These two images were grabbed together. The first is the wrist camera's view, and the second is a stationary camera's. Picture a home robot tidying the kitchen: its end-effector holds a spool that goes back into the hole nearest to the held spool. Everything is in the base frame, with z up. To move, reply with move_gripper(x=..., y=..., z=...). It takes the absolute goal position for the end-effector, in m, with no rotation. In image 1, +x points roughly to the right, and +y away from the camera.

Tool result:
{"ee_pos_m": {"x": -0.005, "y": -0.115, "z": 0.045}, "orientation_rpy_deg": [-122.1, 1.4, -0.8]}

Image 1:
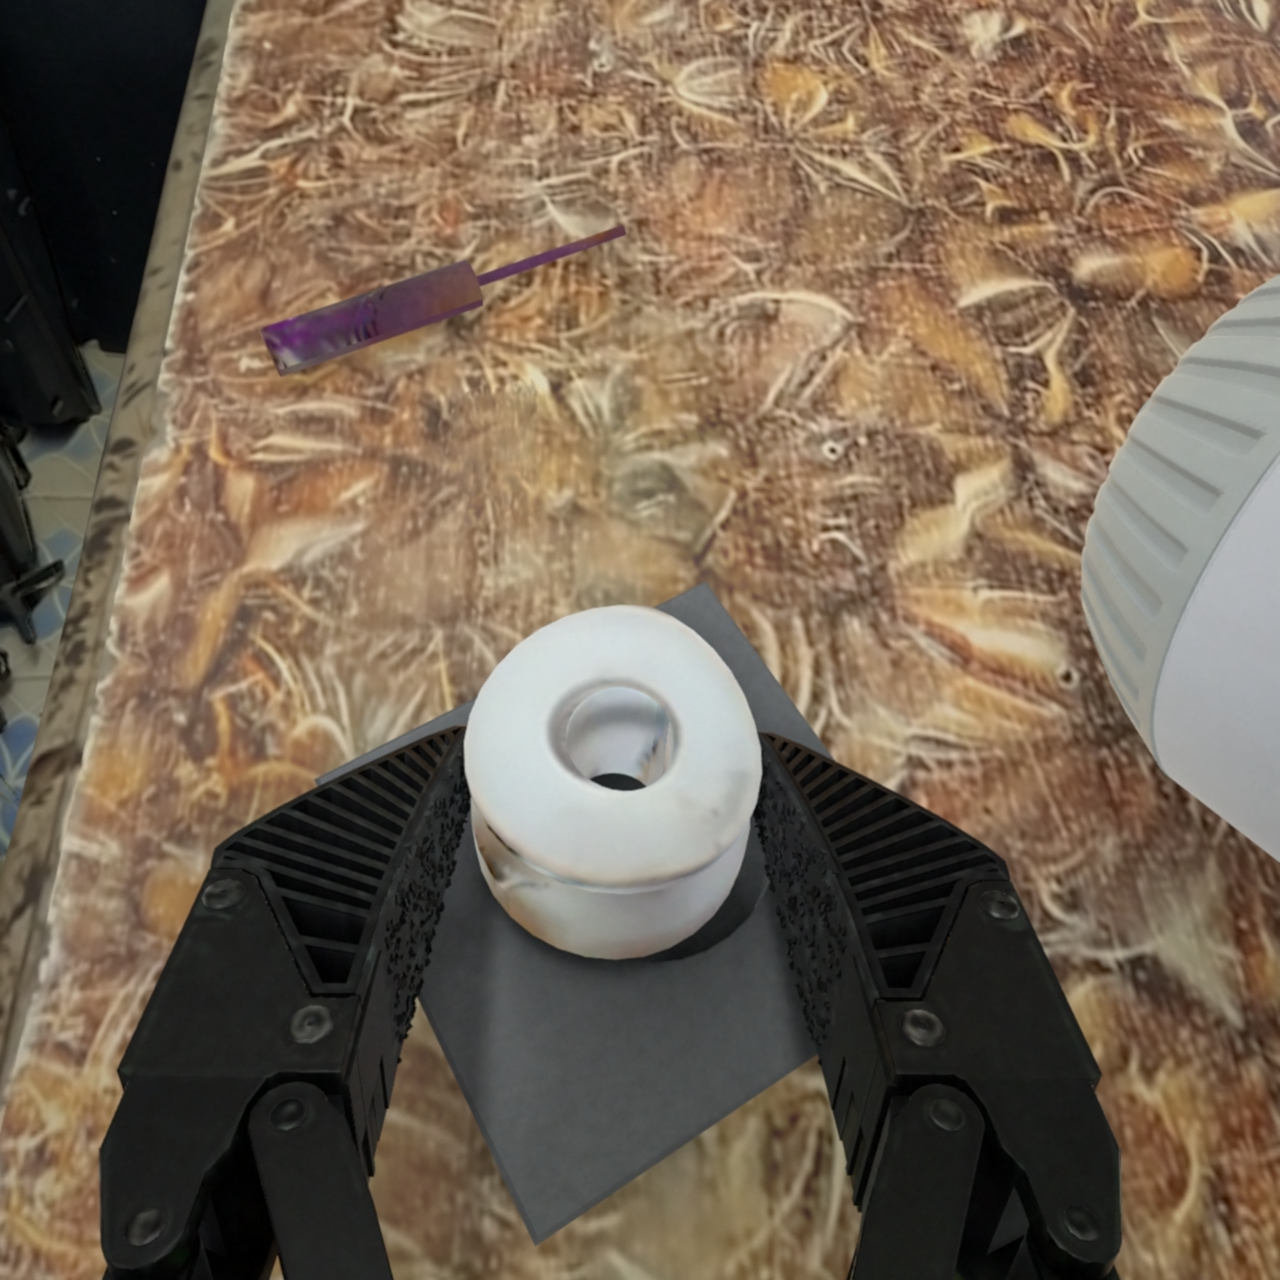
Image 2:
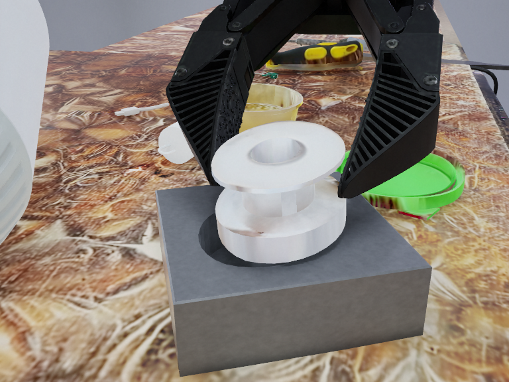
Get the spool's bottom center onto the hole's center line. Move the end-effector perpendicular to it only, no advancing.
move_gripper(x=0.002, y=-0.113, z=0.045)
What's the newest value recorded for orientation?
[-122.1, 1.4, -0.8]
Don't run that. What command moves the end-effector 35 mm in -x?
move_gripper(x=-0.040, y=-0.115, z=0.045)
